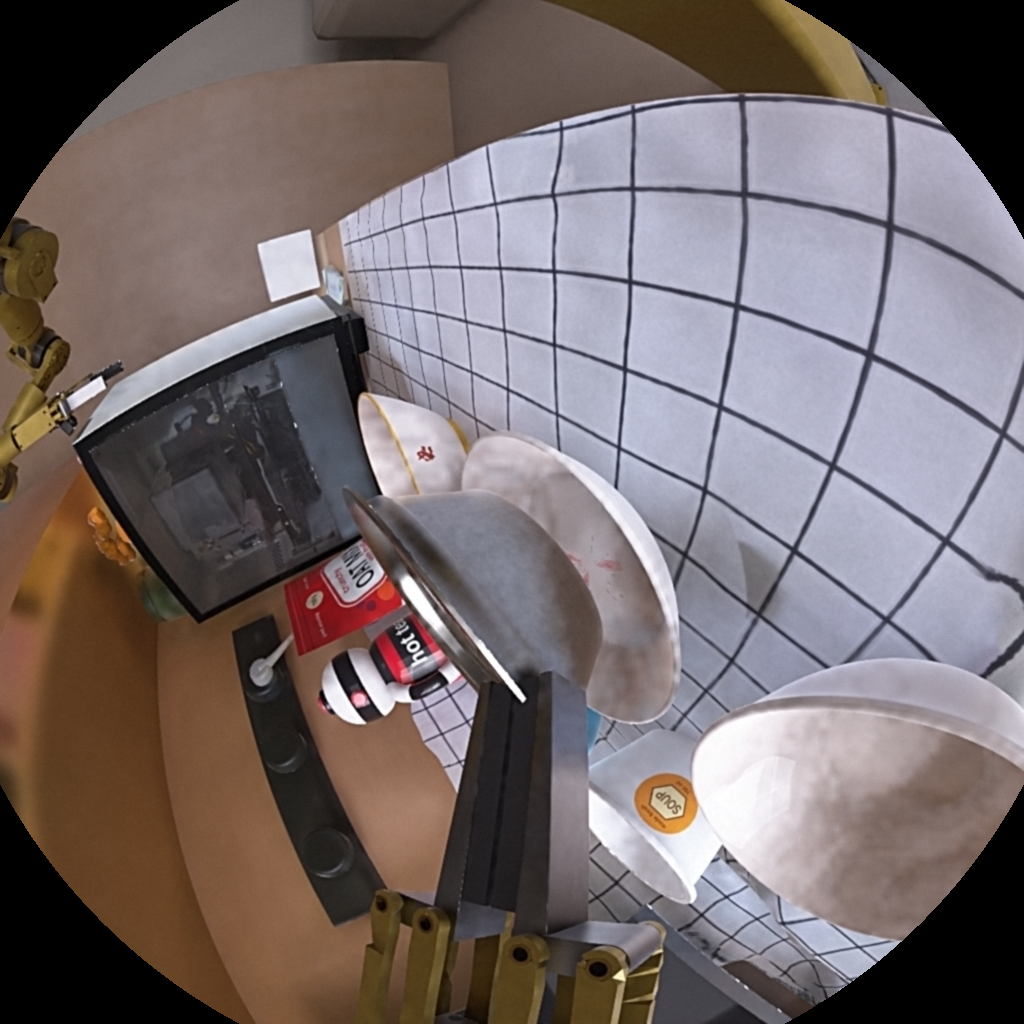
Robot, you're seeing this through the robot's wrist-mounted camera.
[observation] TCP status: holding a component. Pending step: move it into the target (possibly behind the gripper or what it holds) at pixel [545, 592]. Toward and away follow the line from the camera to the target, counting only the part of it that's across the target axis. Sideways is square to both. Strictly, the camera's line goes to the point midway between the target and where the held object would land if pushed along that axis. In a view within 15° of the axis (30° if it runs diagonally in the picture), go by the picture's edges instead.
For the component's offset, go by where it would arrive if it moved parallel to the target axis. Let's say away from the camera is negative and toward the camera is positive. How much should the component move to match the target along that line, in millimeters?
-23.8 mm
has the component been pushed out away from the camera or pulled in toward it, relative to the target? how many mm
pulled in toward the camera, 23.8 mm
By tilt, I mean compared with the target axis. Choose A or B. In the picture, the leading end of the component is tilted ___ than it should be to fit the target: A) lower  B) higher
B
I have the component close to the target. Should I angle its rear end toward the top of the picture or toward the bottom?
Top
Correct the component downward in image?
Yes
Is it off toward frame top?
Yes
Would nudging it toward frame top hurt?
Yes
